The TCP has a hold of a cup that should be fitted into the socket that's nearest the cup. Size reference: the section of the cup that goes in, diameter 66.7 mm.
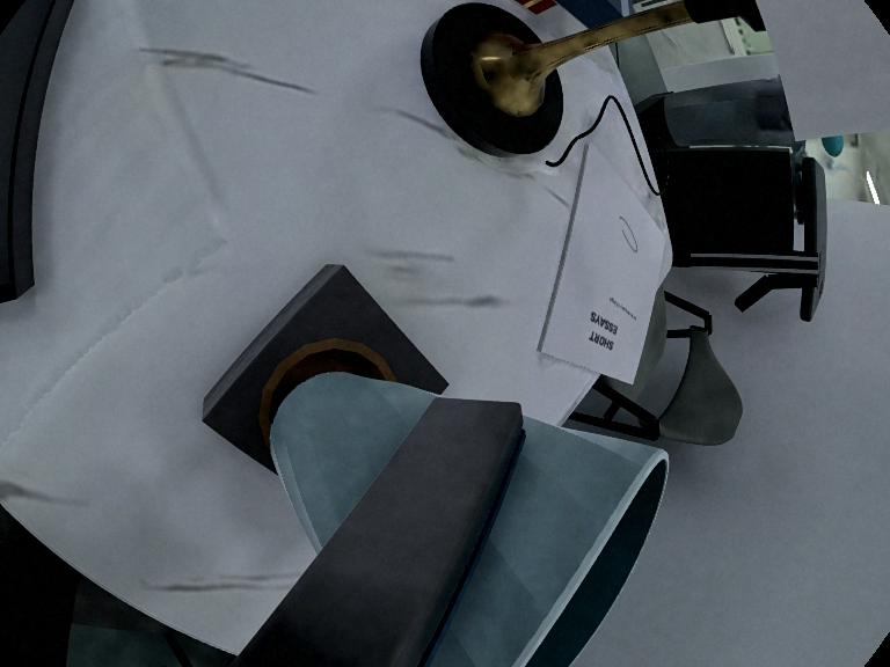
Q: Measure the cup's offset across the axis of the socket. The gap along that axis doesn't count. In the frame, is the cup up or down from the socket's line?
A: It's up from the line in the frame.
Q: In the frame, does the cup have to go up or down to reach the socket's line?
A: It has to go down in the frame.
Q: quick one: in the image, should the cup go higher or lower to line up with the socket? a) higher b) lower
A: b
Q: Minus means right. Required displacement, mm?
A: -10.4 mm
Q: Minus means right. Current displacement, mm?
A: 10.4 mm
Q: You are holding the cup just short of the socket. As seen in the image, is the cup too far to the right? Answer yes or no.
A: No
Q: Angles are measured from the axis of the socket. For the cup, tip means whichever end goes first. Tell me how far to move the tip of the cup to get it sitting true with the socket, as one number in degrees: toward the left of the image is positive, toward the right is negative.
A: -10°
